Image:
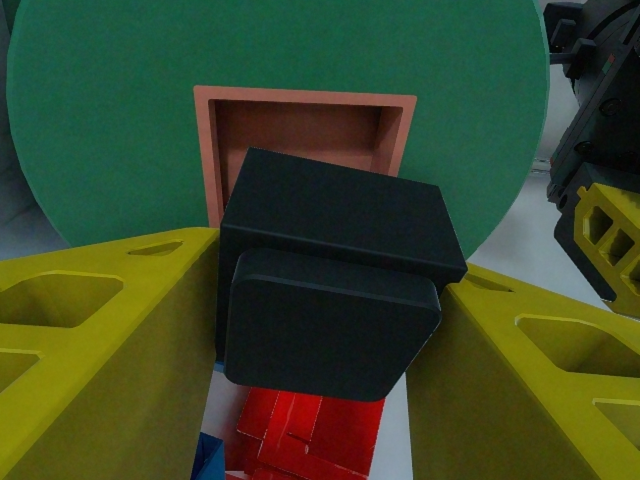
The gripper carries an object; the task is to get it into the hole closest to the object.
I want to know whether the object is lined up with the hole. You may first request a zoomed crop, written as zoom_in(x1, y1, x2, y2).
zoom_in(130, 30, 520, 420)
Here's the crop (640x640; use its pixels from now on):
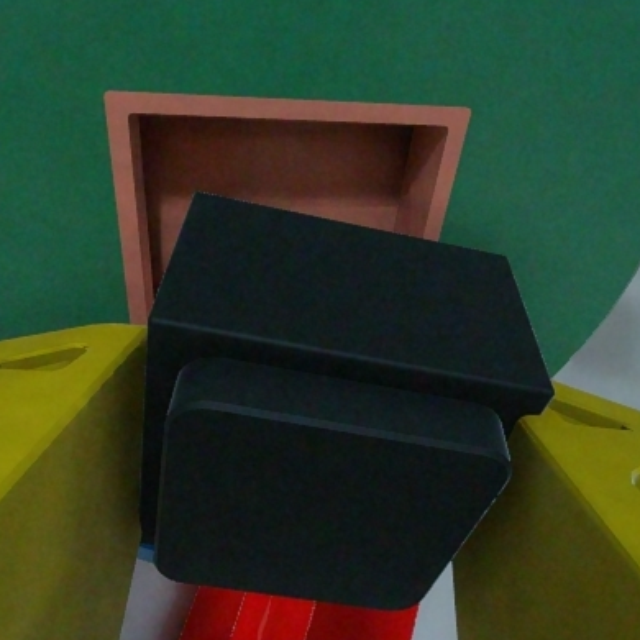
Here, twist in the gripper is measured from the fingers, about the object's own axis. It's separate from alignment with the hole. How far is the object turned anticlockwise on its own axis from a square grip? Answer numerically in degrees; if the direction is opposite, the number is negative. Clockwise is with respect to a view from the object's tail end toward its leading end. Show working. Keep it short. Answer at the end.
Across its leading end, its midline runs from [181, 315] to [452, 366]
Square in the fingers, that would run from [181, 330] to [458, 353]
So it's rolled about 8° clockwise
=> -8
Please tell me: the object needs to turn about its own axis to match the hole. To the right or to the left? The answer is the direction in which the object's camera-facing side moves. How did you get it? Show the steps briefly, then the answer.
Across its leading end, its midline runs from [181, 315] to [452, 366]
Matched to the hole, that would run from [181, 328] to [457, 354]
So it's rolled about 7° to the right
=> Left
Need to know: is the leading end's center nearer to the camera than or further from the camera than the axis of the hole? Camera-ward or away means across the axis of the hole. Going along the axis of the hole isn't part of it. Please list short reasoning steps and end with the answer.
Leading end at [320, 341], hole at [284, 258]
Gap along the axis ≈ 10.8 mm
Pushed straight in, it lands at [307, 287]
Its miss has a component of 33.2 px further from the camera
Scale that way ≈ 6.69 px/mm
Offset = 33.2 / 6.69 = 5.0 mm
=> Further
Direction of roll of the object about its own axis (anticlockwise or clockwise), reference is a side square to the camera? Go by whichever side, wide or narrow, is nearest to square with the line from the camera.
Clockwise
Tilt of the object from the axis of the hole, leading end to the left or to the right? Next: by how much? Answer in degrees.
10° right
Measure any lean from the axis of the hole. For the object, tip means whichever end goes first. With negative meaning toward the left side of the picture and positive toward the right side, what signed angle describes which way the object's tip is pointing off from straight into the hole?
+10°
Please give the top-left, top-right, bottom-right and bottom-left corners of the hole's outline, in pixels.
[127, 112], [449, 125], [394, 359], [151, 365]
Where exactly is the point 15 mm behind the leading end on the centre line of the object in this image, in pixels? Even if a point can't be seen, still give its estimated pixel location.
[316, 445]
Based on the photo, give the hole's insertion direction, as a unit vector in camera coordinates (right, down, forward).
[-0.14, -0.64, 0.75]
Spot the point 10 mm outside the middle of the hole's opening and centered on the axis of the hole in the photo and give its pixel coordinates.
[295, 307]
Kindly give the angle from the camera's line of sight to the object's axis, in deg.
42
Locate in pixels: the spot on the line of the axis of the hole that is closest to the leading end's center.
[296, 311]
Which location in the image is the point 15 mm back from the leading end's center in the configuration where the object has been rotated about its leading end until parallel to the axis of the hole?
[345, 442]
